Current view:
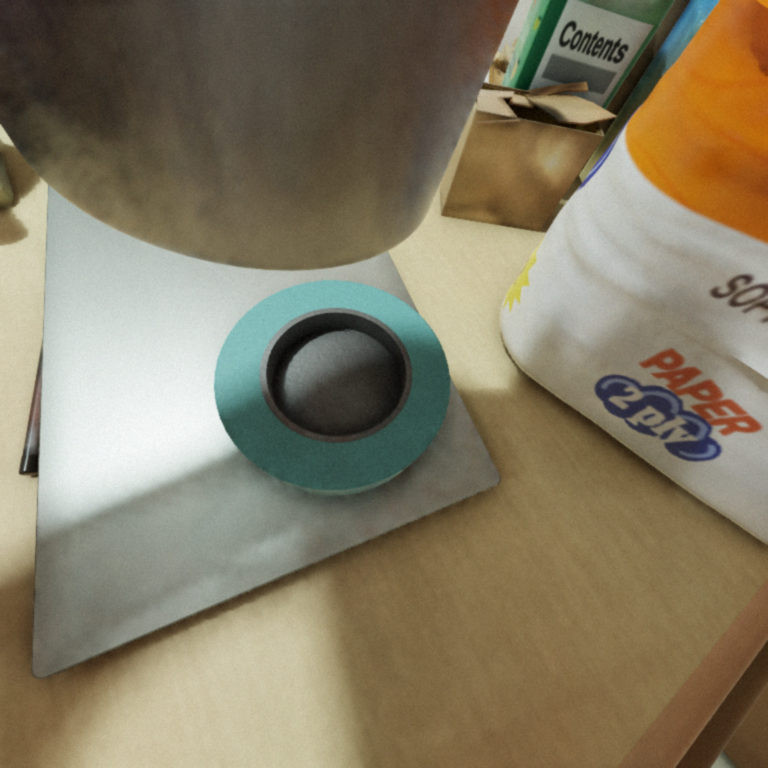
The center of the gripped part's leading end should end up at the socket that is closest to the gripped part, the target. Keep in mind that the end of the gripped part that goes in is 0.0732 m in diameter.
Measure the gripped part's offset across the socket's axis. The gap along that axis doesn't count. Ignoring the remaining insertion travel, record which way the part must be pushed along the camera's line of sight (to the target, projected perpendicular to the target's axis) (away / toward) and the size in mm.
Away, 6 mm

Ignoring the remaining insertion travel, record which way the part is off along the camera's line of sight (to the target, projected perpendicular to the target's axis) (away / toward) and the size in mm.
Toward, 6 mm

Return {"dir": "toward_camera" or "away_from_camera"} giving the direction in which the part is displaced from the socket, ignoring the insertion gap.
{"dir": "toward_camera"}

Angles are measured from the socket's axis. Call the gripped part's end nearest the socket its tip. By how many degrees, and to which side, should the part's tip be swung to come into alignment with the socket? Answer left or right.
8 degrees, right

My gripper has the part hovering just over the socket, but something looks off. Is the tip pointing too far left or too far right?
Too far left.

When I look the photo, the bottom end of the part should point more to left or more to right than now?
right

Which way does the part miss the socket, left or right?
left

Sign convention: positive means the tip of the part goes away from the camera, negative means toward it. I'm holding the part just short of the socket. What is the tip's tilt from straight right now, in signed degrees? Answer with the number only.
-3
